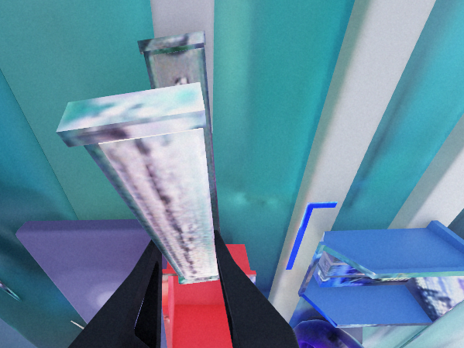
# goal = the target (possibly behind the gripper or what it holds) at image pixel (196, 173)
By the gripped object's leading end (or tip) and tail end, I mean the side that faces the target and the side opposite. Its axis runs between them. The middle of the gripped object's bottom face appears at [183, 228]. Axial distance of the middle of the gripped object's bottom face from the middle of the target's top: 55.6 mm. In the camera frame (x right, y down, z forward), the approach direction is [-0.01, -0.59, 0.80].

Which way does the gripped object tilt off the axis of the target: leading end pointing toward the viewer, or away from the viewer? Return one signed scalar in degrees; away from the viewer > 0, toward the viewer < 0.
-19.5
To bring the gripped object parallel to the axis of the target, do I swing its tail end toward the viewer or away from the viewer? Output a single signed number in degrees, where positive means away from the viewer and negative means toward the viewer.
-19.5
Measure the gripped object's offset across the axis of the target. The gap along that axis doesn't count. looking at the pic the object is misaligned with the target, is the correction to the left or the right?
to the right
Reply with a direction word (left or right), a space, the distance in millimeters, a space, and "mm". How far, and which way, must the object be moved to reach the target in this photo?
right 7.7 mm
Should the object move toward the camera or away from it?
toward
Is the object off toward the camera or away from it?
away
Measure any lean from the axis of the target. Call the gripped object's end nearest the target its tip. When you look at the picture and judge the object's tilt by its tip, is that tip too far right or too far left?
The tip is too far left.
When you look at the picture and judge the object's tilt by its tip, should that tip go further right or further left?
The tip should go further right.
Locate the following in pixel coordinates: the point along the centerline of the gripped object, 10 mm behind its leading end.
[184, 242]
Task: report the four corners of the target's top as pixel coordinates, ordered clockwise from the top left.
[152, 54], [205, 46], [221, 241], [191, 243]
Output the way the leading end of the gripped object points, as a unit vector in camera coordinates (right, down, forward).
[-0.09, -0.83, 0.55]
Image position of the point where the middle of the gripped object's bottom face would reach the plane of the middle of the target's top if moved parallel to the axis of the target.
[186, 182]
